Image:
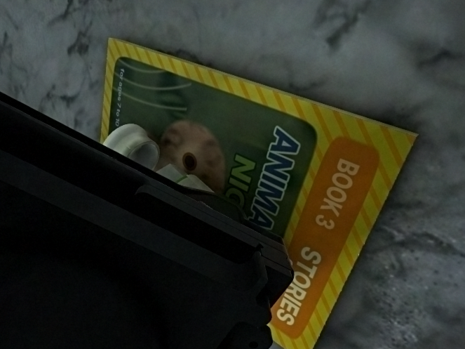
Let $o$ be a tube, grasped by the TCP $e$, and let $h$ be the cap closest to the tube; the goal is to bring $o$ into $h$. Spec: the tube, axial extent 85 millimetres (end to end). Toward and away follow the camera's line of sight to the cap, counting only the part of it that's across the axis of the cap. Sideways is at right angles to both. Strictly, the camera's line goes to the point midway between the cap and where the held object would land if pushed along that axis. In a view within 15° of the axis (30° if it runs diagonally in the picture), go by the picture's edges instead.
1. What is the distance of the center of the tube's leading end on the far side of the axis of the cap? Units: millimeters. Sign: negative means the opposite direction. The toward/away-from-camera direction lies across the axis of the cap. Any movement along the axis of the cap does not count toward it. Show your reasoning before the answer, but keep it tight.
Leading end at (163, 180), cap at (141, 162)
Gap along the axis ≈ 16.4 mm
Pushed straight in, it lands at (144, 165)
Its miss has a component of 4.4 px farther from the camera
Scale that way ≈ 0.98 px/mm
Offset = 4.4 / 0.98 = 4.5 mm
Final answer: 4.5
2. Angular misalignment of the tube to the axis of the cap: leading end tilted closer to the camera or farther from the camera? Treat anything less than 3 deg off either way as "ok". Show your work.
If it were straight, the tube would be seen about 59° from end-on
It's seen about 59° from end-on
Its rear end leans 59 - 59 = 0°
Final answer: ok
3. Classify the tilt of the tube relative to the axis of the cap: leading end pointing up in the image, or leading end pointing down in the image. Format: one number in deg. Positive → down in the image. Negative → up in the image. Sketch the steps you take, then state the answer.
Leading end at (163, 180)
10 mm back along its center line: (174, 190)
If it were straight, that would be at (175, 189)
The difference has a component of 1.7 px down in the image
At about 1.76 px/mm, that's 1.7 / 1.76 = 1.0 mm
Its rear end leans asin(1.0 / 10) = 6° that way, so its leading end points up in the image
Final answer: -6
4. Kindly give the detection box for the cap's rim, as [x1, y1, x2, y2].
[124, 144, 157, 180]
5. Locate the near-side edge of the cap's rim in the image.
(130, 154)
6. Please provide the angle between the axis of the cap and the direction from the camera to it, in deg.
55
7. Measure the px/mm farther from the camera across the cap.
1.0
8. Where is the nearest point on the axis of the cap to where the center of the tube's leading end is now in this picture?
(160, 177)
